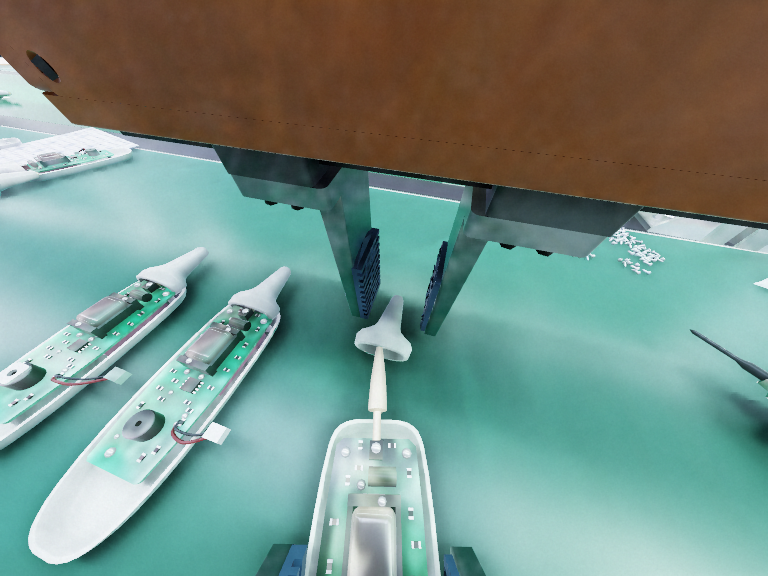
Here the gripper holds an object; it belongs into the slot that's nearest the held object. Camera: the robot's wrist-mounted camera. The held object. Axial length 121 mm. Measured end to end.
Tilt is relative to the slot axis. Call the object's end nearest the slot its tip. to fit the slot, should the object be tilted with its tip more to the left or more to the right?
right
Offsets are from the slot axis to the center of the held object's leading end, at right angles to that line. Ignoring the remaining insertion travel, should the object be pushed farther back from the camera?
Yes.
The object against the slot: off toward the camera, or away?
toward the camera
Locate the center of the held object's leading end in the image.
(379, 347)
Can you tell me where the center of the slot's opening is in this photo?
(380, 351)
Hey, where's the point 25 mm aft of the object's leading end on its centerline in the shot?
(377, 411)
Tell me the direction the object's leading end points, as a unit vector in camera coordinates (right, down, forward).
[0.02, -0.75, 0.66]
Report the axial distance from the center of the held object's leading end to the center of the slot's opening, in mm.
2
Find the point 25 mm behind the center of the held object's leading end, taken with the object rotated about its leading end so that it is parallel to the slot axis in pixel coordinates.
(359, 408)
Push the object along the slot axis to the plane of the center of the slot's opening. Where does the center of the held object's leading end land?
(380, 344)
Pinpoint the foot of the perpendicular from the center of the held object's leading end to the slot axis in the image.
(379, 355)
